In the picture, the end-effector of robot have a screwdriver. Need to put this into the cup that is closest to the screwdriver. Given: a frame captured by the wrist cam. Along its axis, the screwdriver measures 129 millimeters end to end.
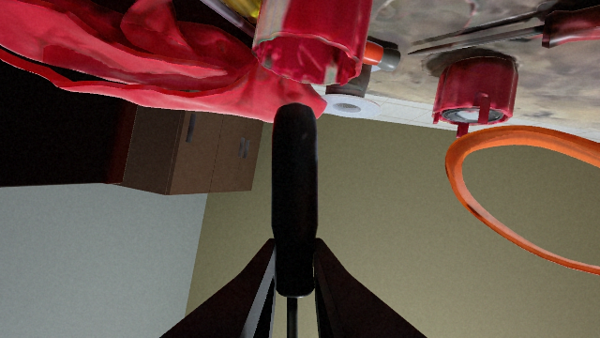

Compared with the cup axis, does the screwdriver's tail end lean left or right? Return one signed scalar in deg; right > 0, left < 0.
10

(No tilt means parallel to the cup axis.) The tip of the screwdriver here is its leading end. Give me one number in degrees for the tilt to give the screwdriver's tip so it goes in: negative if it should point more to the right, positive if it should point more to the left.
-10°

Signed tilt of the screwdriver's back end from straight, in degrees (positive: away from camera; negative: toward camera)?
-6°

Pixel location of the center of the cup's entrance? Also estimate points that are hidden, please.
(306, 64)

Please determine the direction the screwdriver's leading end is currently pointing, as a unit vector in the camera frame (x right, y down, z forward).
[0.00, -0.99, 0.12]

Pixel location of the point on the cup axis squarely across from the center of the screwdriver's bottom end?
(299, 106)

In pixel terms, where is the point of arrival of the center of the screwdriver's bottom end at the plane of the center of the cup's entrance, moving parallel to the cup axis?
(302, 63)
